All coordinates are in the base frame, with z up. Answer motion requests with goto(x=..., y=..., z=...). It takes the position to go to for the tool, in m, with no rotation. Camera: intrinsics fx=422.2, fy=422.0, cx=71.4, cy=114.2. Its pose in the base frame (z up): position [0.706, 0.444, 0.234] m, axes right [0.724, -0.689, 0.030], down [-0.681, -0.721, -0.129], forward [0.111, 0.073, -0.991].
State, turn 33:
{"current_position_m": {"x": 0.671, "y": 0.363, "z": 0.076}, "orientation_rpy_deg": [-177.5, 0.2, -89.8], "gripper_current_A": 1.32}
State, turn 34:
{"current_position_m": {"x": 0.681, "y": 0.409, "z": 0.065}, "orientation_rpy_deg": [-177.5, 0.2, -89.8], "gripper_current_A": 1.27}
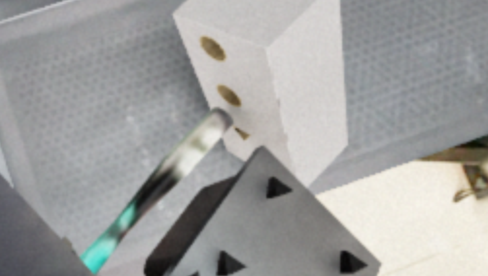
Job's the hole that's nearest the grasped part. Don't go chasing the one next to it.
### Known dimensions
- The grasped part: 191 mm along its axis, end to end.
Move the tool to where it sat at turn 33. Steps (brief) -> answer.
Now at {"x": 0.681, "y": 0.409, "z": 0.065}
Move by {"x": -0.010, "y": -0.046, "z": 0.011}
x: 0.681 - 0.010 = 0.671
y: 0.409 - 0.046 = 0.363
z: 0.065 + 0.011 = 0.076
=> goto(x=0.671, y=0.363, z=0.076)

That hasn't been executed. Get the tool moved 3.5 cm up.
goto(x=0.681, y=0.409, z=0.100)

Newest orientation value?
[-177.5, 0.2, -89.8]
